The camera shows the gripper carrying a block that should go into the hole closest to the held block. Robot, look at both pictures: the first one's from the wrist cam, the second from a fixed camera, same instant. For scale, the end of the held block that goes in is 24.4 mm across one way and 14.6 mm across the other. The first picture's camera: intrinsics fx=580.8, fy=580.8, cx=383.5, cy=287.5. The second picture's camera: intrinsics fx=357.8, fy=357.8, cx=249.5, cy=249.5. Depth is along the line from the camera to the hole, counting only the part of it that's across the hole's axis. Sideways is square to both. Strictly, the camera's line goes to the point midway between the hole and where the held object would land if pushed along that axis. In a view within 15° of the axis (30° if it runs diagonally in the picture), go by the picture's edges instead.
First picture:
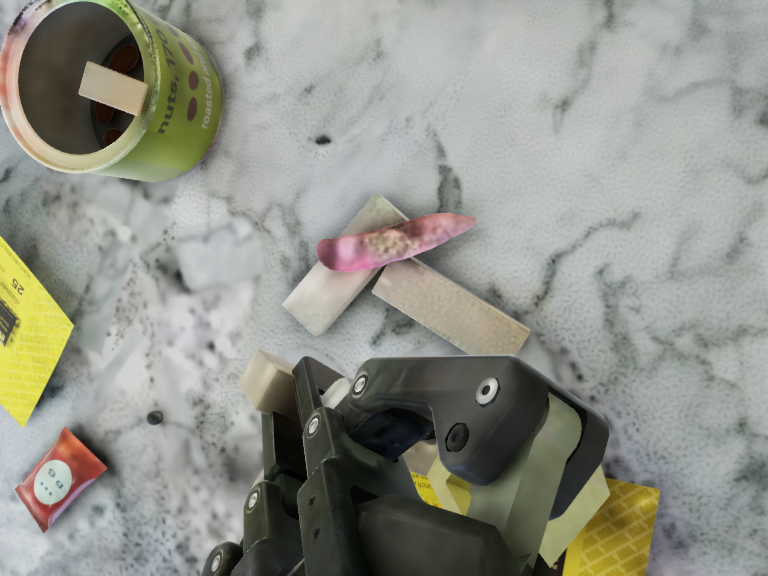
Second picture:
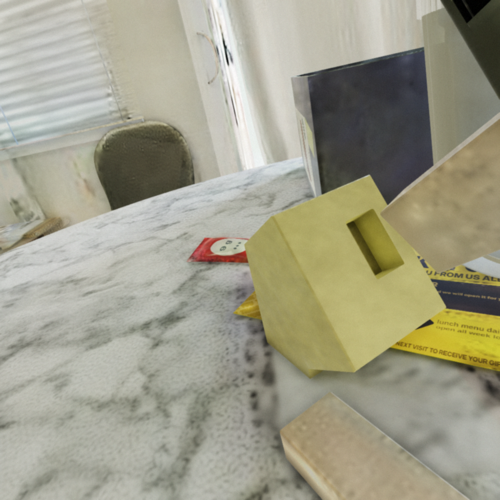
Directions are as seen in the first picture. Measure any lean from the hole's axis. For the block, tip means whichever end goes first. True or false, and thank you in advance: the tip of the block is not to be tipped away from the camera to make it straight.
True

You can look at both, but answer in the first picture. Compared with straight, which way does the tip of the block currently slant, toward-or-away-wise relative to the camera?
Away from the camera

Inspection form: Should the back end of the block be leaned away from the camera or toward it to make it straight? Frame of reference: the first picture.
The back end should be leaned 6° away from the camera.

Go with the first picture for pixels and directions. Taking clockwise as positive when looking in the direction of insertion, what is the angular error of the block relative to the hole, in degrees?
-14°

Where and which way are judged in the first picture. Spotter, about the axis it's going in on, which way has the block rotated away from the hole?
Counterclockwise

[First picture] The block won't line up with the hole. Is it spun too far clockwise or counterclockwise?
It's spun 14° too far counterclockwise.

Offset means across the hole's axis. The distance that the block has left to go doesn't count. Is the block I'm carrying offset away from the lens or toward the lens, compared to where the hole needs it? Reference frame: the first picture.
It's offset toward the lens.

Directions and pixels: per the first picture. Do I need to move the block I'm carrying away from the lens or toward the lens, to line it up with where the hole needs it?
I need to move it away from the lens.

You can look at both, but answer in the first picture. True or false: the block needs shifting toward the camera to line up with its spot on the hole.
False

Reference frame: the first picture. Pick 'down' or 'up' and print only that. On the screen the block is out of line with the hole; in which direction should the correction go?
down

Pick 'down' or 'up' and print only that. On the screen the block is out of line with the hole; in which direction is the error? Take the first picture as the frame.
up
